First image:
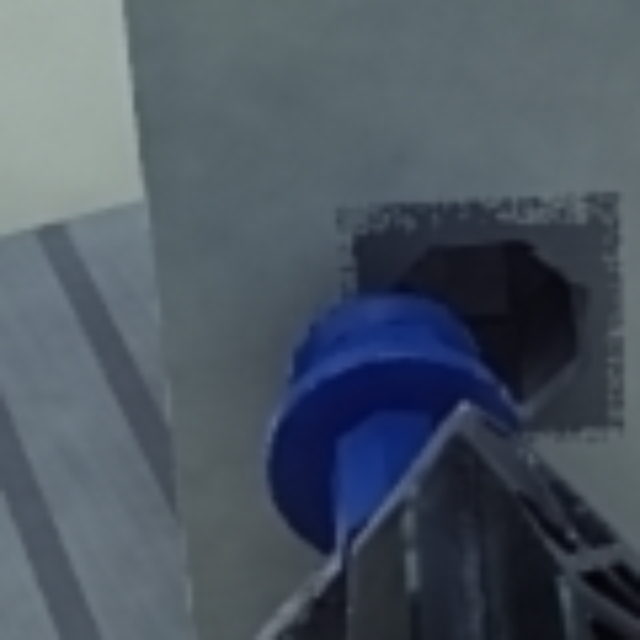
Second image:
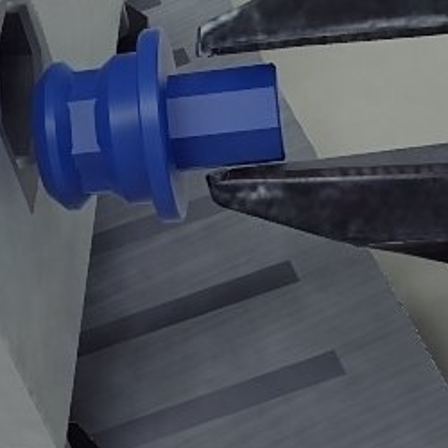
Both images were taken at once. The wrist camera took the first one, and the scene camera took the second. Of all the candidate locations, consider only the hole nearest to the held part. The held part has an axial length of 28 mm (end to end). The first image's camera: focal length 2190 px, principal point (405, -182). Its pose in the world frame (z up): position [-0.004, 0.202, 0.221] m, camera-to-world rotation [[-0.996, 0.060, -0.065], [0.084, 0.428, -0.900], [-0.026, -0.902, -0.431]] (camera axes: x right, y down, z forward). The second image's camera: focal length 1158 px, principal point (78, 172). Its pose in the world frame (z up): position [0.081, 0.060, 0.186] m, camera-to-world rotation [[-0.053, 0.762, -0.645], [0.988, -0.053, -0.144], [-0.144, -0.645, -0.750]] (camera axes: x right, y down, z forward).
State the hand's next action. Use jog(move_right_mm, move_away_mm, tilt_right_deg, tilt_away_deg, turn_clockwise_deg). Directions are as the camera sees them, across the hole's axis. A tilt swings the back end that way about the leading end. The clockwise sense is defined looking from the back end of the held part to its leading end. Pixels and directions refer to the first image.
jog(9.9, 0.5, -4, 1, 0)

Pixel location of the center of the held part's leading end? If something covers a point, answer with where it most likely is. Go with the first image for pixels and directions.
(383, 361)

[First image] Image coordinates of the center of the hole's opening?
(484, 330)

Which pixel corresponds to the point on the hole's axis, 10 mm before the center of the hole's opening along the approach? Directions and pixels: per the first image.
(490, 393)

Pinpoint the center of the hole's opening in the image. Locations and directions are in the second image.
(20, 83)

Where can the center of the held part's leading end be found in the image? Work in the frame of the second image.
(47, 138)

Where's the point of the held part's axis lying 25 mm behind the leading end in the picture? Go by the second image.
(254, 115)

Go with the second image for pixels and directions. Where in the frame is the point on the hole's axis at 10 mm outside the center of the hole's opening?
(97, 79)

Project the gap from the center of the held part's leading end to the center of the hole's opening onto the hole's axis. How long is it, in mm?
4.9 mm

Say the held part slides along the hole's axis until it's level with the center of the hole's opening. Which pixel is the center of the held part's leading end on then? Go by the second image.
(8, 140)

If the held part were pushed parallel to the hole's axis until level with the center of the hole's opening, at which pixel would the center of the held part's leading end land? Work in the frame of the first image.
(382, 331)

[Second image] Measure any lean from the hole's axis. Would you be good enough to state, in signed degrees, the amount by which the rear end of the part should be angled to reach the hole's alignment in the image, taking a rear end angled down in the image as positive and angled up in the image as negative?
+3°
